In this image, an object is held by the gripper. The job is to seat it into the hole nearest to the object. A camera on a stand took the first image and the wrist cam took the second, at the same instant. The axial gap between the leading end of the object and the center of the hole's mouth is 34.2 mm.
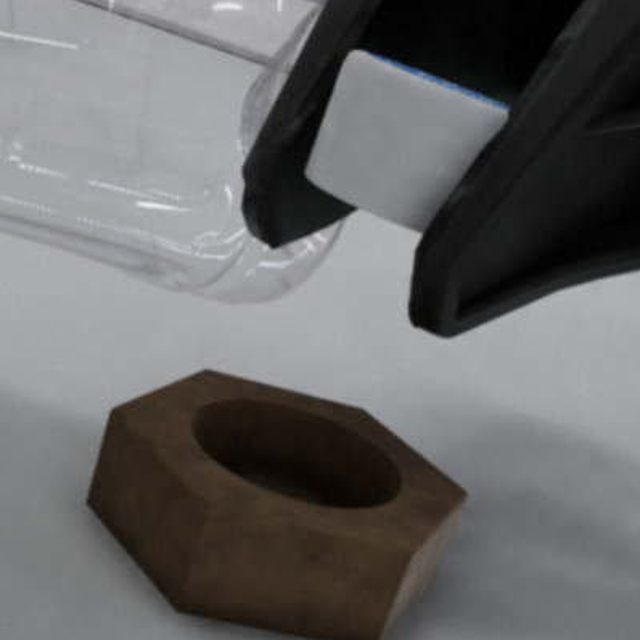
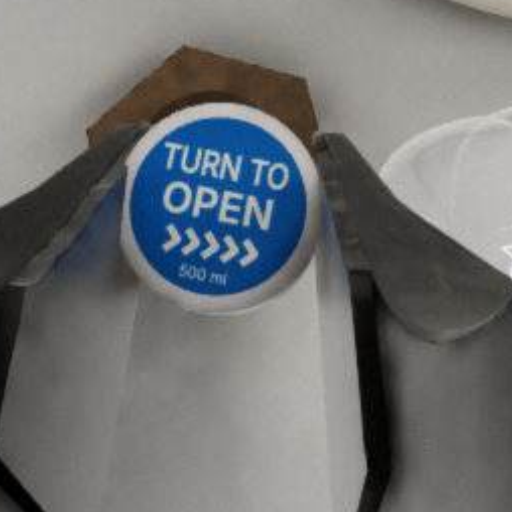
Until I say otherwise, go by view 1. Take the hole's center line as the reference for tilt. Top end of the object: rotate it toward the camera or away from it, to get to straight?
Toward

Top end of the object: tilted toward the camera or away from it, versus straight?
Away

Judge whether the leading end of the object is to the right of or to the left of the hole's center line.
right

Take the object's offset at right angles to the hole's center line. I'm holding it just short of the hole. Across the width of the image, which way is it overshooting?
To the right.

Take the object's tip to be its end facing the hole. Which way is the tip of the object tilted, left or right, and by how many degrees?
Left, 2 degrees

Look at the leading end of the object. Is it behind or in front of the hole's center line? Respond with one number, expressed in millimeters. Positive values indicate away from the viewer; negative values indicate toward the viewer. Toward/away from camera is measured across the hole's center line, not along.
16.3

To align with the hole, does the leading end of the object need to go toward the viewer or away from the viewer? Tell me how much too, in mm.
toward, 16.3 mm
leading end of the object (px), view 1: (401, 209)
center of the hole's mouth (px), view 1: (298, 450)
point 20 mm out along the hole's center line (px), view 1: (341, 323)
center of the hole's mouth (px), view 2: (210, 165)
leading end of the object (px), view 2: (226, 216)
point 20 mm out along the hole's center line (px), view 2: (201, 142)
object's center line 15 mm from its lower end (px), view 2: (219, 206)
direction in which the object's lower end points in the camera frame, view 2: [0.03, 0.26, 0.96]
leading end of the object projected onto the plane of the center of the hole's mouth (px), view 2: (237, 243)
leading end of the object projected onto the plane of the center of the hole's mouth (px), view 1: (329, 418)

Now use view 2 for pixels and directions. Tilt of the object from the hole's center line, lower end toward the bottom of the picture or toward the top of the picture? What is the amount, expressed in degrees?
up, 3°

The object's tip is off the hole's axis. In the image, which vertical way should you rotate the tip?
Down
